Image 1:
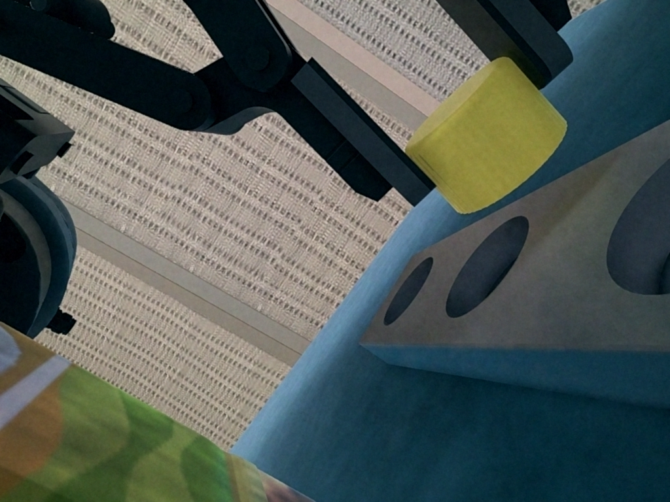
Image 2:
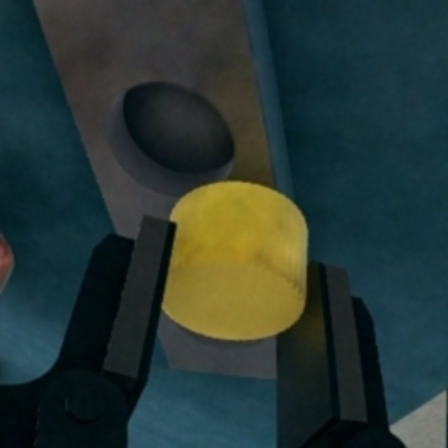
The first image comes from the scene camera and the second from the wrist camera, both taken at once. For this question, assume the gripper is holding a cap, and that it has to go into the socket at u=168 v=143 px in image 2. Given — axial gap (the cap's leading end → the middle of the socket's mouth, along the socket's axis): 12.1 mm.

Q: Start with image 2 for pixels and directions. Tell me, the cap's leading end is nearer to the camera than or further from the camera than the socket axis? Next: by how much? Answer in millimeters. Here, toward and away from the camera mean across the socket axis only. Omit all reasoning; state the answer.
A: further, 3.9 mm

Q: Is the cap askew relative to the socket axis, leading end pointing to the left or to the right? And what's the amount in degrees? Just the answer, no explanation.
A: left, 11 degrees

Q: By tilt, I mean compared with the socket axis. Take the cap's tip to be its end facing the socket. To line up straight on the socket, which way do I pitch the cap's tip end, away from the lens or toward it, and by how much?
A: Away from the lens, 5°

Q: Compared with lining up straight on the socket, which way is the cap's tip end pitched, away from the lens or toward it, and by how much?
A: Toward the lens, 5°
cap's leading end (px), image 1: (507, 167)
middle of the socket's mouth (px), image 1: (484, 266)
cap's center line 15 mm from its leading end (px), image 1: (464, 120)
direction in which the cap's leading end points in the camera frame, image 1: [0.71, 0.68, 0.17]
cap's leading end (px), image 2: (238, 229)
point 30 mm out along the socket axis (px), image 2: (117, 226)
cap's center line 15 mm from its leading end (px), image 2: (231, 286)
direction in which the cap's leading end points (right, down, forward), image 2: [0.15, -0.70, 0.70]
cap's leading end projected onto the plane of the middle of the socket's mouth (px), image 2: (249, 196)
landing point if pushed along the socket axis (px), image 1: (549, 197)

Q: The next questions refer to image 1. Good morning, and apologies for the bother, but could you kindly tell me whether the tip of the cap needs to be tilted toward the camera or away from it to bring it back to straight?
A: Toward

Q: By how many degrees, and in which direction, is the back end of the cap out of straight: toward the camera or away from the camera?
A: 5°, toward the camera

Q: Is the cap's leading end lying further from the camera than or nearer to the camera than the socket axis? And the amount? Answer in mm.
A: nearer, 5.2 mm

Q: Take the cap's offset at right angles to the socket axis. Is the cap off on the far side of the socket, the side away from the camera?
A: No
